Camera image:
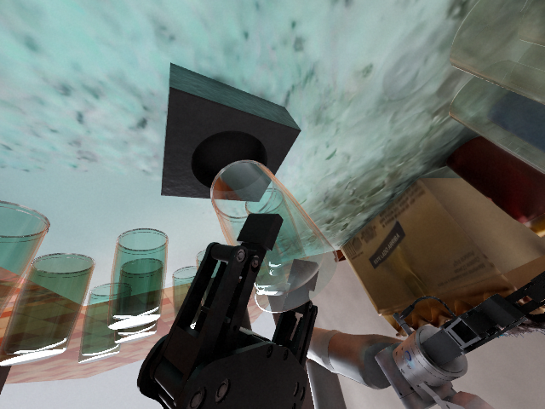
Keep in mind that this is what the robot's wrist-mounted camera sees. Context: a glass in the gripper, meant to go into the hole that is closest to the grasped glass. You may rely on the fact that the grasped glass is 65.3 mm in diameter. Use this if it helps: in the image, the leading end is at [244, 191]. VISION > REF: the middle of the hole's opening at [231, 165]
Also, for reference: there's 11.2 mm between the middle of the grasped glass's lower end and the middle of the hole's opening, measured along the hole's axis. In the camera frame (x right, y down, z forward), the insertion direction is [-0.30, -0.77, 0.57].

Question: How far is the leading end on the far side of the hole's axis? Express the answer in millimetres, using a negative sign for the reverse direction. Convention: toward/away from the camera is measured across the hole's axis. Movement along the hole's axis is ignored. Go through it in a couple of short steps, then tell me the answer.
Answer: Leading end at [244, 191], hole at [231, 165]
Gap along the axis ≈ 11.2 mm
Pushed straight in, it lands at [241, 183]
Its miss has a component of 19.8 px away from the camera
Scale that way ≈ 0.77 px/mm
Offset = 19.8 / 0.77 = 25.7 mm
Final answer: 25.7
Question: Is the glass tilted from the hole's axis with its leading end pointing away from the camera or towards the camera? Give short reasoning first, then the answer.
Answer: If it were straight, the glass would be seen about 49° from end-on
It's seen about 32° from end-on
Its rear end leans 49 - 32 = 17° towards the camera, so its leading end points away from the camera
Final answer: Away
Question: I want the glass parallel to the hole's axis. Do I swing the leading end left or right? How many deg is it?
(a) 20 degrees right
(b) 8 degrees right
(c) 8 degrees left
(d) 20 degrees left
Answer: b
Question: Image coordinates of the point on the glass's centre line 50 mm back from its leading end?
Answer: [261, 219]
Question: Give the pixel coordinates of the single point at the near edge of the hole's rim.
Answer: [221, 131]
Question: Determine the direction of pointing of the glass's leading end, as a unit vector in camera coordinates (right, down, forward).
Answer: [-0.39, -0.50, 0.77]
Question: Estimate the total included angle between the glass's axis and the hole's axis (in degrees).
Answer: 20 degrees
